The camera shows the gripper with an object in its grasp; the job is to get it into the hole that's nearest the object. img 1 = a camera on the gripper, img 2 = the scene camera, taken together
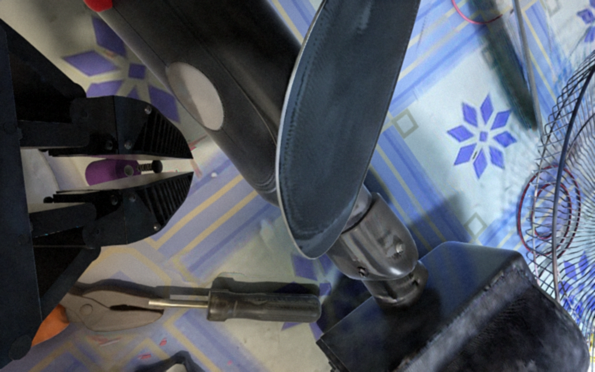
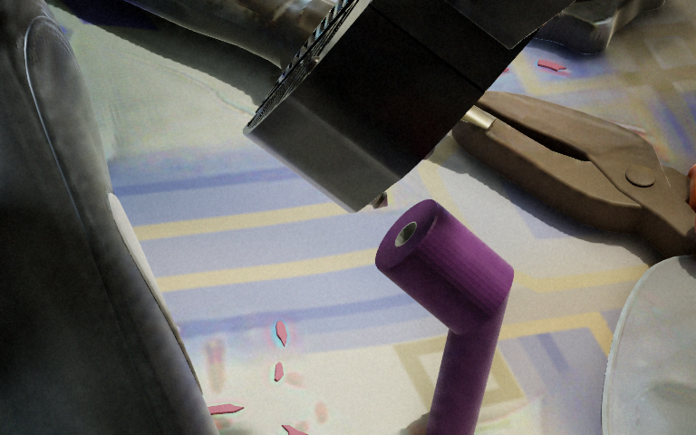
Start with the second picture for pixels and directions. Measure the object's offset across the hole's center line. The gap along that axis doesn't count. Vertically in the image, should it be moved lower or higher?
Lower
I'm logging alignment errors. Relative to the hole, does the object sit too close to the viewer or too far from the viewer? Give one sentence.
It sits too close to the viewer.
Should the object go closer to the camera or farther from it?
Farther
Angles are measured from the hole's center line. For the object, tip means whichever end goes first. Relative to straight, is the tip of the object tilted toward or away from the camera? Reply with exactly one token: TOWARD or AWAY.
TOWARD
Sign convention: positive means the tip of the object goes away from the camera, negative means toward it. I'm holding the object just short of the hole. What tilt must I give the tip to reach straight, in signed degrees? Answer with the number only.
7.2
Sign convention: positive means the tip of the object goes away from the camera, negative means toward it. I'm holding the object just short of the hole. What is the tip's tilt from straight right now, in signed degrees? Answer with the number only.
-7.2
